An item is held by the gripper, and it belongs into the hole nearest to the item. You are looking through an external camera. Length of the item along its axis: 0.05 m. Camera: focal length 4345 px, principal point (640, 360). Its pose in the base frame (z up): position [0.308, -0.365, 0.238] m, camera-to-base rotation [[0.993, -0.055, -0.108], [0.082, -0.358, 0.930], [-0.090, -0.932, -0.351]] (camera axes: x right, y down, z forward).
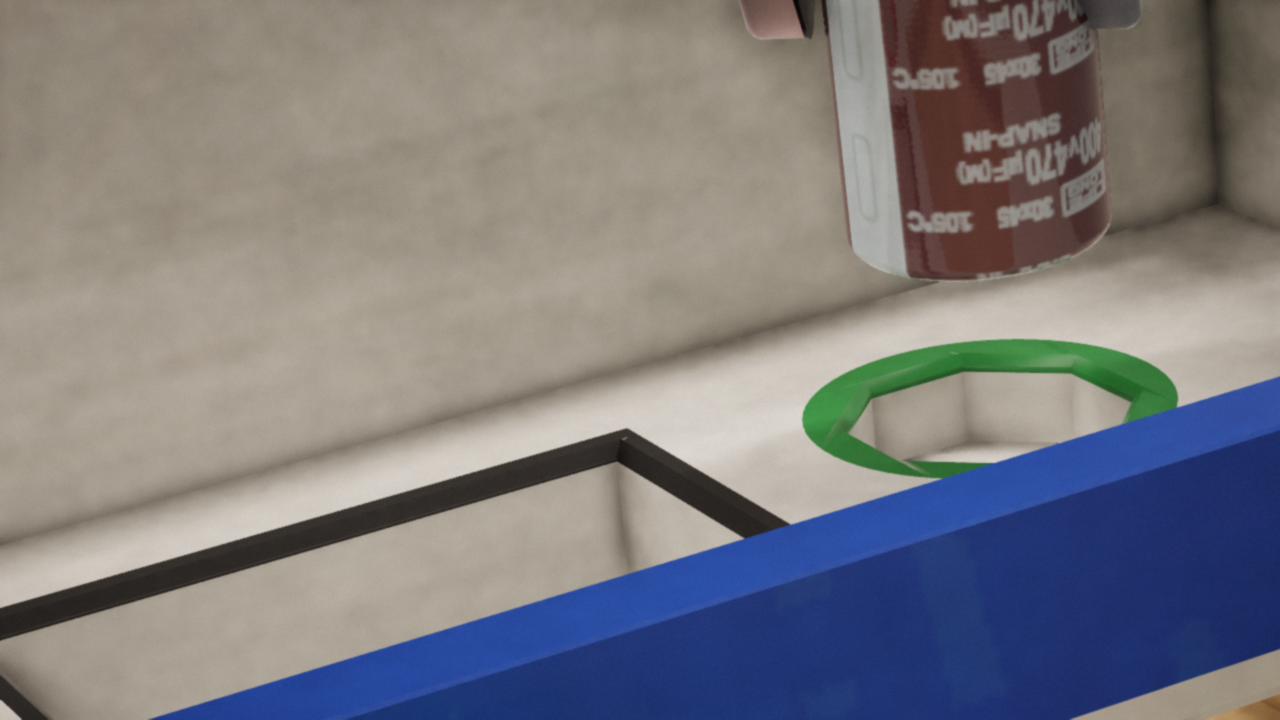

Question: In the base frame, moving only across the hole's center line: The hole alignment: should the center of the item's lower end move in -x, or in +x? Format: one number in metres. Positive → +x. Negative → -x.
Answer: -0.0005

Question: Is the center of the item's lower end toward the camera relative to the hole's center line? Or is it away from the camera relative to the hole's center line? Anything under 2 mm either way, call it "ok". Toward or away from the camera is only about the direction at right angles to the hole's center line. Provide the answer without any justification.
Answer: toward

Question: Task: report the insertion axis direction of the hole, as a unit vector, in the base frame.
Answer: [0.00, 0.00, -1.00]

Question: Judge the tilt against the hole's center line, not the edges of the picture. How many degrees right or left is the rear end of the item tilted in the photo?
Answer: 1.5° left.

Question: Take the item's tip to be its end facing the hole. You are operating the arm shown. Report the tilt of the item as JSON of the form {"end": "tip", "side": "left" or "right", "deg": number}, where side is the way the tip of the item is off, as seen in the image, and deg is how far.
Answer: {"end": "tip", "side": "right", "deg": 1.5}

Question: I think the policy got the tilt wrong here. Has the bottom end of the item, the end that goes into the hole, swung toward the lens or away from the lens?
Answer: away

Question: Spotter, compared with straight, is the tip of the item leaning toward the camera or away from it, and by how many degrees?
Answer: Away from the camera, 2.1°

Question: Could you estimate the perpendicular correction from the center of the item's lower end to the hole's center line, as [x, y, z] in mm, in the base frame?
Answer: [-0.5, 4.0, 0.0]

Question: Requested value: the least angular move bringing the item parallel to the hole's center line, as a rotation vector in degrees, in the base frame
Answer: [-2, 1, 0]
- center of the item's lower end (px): (980, 235)
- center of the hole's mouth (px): (988, 406)
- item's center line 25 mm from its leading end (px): (960, 29)
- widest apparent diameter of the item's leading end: 266 px
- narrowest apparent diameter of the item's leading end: 96 px
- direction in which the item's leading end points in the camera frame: [0.12, 0.92, 0.38]
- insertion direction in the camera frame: [0.09, 0.93, 0.35]
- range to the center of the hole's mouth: 51.1 cm
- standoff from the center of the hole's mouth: 0.0226 m
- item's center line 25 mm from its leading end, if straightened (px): (966, 26)
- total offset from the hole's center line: 0.0040 m
